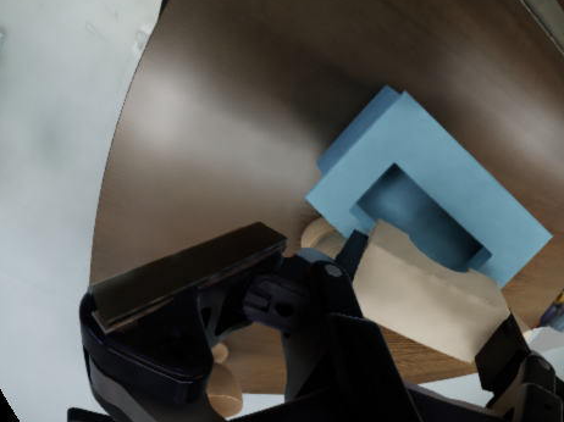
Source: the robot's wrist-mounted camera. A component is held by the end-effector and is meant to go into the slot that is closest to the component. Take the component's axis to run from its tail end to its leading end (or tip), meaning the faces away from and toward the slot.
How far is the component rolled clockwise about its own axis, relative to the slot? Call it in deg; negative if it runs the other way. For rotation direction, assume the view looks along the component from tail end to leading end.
-13

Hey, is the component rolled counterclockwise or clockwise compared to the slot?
Counterclockwise

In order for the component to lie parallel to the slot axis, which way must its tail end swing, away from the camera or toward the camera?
Toward

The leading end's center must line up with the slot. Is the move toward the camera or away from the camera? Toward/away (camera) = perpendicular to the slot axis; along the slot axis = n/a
Toward

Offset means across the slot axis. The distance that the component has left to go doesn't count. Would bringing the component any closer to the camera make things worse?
No

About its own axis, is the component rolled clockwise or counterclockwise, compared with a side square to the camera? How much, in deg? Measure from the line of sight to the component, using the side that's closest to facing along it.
Clockwise, 31°
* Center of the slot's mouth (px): [421, 234]
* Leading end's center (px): [422, 276]
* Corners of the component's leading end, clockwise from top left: [378, 217], [496, 280], [462, 326], [347, 269]
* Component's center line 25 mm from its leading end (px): [423, 305]
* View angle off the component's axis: 26°
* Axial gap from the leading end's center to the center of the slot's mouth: 3.4 mm
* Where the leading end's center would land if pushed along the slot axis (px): [422, 273]
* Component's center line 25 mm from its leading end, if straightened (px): [423, 301]
